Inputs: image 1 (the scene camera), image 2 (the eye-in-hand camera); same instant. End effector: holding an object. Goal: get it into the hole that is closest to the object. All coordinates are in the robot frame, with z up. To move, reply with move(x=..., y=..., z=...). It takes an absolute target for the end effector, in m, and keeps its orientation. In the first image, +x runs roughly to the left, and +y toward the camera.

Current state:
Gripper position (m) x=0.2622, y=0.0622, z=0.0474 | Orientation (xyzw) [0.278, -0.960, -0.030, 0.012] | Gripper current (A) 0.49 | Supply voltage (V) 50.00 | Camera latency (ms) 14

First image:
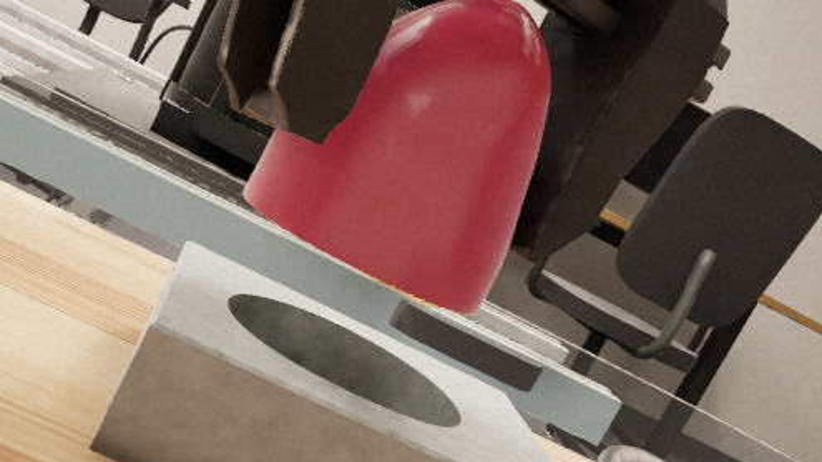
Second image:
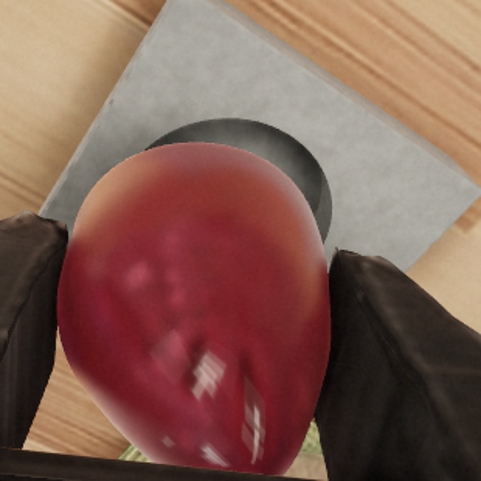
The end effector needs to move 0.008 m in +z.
move(x=0.2622, y=0.0622, z=0.0554)
